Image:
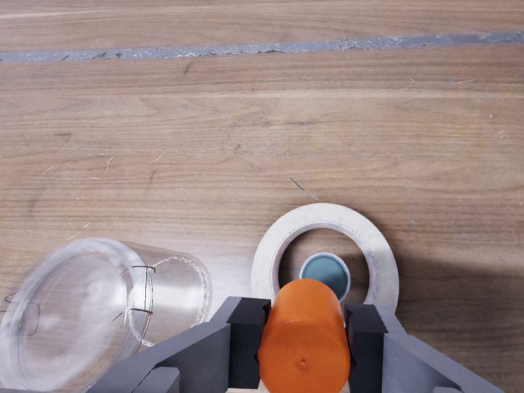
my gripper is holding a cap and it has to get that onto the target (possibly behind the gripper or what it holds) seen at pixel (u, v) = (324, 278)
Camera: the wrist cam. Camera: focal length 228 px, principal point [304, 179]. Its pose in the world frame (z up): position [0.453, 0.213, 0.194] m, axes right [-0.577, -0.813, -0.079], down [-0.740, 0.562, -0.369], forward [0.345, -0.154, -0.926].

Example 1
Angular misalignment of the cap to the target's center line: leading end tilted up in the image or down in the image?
Up
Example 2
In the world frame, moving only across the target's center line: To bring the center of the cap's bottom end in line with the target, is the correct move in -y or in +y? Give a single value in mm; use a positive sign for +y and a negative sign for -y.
-13
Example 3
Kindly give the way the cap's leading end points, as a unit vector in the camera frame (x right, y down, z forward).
[0.04, 0.00, 1.00]
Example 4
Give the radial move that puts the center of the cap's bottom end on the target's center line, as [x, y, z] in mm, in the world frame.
[5.0, -12.7, 0.0]
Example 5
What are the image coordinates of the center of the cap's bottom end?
[306, 312]
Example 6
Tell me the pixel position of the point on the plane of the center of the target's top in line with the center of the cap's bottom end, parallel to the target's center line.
[309, 305]
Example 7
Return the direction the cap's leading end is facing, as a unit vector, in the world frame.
[0.32, -0.19, -0.93]
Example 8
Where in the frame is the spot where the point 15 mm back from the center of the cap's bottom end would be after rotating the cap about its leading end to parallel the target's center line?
[302, 320]
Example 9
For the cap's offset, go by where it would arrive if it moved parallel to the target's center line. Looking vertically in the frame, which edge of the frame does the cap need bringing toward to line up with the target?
The top edge
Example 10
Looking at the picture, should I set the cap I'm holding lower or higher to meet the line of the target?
higher
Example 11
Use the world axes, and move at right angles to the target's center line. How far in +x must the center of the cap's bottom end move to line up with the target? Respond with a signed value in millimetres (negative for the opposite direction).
5
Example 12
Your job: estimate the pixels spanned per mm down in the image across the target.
2.3
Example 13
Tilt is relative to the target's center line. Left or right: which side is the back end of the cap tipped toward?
Right
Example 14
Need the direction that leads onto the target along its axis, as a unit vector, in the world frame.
[0.00, 0.00, -1.00]
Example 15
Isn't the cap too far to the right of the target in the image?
No
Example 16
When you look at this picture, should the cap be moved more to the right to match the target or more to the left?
right
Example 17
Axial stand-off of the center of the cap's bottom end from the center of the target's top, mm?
Can't tell exactly from nearly end-on: probably 14 to 27 mm. A side view would help.
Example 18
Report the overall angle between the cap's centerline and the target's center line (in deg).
22
